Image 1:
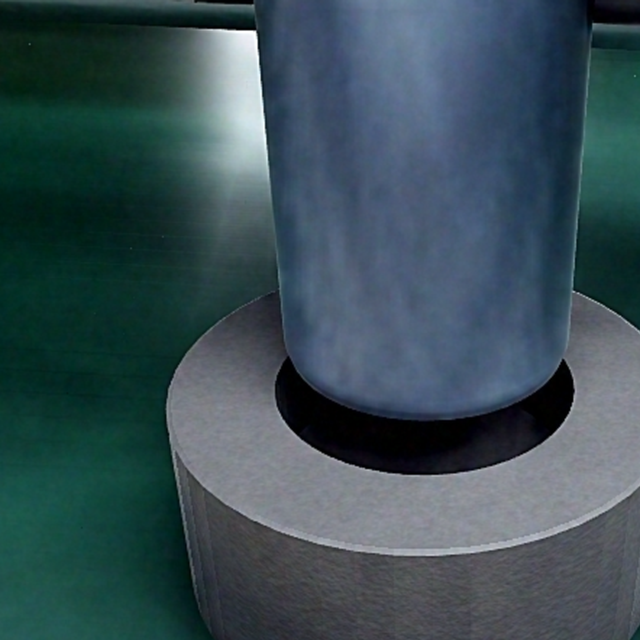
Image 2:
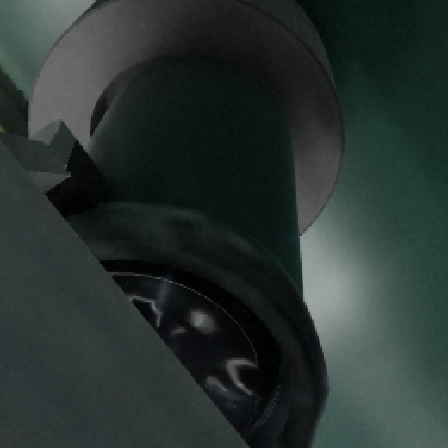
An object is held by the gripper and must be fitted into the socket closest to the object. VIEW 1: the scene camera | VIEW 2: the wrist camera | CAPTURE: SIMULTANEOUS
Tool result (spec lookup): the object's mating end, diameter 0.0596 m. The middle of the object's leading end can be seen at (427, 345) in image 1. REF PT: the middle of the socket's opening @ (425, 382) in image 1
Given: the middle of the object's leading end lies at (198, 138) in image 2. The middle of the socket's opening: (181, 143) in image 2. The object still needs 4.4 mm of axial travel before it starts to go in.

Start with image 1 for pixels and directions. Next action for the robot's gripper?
Shift the object 7.6 mm toward the viewer. Then guide it straight in.
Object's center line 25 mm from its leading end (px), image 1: (426, 239)
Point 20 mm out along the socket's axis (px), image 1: (425, 299)
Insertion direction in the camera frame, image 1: [-0.03, 0.81, 0.58]
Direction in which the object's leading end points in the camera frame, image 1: [-0.03, 0.81, 0.59]
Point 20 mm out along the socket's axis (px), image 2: (173, 174)
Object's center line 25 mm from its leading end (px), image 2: (188, 178)
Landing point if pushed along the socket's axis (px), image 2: (199, 132)
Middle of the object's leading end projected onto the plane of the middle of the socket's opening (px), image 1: (427, 362)
